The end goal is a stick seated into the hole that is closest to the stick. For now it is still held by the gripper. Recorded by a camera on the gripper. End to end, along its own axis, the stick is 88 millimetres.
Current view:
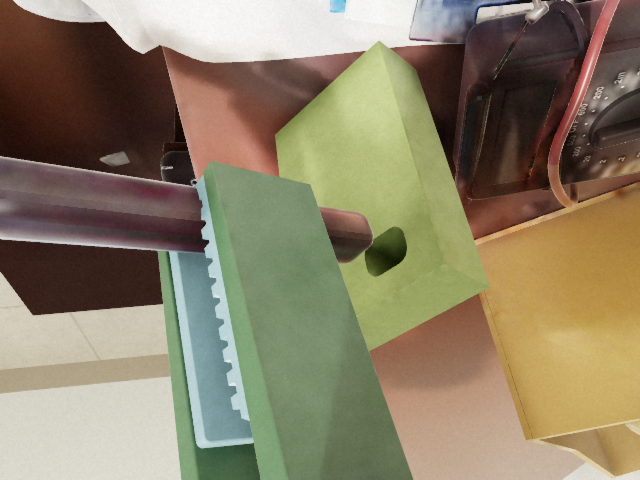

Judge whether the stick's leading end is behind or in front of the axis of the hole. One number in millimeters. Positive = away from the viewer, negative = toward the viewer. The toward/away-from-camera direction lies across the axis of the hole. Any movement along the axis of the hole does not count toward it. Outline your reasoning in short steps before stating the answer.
Leading end at [359, 239], hole at [385, 251]
Gap along the axis ≈ 11.7 mm
Pushed straight in, it lands at [390, 253]
Its miss has a component of 5.5 px toward the viewer
Scale that way ≈ 2.67 px/mm
Offset = 5.5 / 2.67 = 2.1 mm
Answer: -2.1
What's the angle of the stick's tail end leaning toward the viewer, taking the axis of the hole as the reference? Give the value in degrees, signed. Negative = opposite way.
+5
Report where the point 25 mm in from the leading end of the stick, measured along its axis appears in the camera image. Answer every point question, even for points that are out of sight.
[279, 230]
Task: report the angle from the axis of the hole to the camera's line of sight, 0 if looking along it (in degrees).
46
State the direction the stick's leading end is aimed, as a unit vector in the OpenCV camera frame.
[0.76, 0.08, 0.65]
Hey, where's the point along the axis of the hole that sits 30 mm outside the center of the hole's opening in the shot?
[301, 211]
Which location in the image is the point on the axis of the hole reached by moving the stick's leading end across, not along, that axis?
[354, 236]
